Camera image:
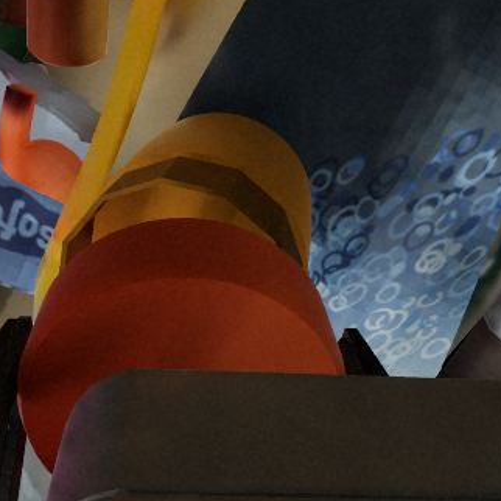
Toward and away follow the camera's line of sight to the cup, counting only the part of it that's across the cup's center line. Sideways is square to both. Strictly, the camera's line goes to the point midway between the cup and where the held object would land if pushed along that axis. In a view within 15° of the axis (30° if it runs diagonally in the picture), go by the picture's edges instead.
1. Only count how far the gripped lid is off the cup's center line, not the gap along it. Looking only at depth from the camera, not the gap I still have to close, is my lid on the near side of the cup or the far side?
It's on the far side.
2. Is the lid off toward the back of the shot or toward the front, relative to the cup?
Toward the back
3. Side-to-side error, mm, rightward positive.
6.9 mm
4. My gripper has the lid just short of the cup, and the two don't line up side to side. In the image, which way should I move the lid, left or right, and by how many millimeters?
Left, 6.9 mm
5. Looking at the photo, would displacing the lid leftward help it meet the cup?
Yes
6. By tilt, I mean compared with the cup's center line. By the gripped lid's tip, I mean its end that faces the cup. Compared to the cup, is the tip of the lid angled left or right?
Left.
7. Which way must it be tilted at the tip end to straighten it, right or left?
right
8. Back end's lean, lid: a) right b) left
a
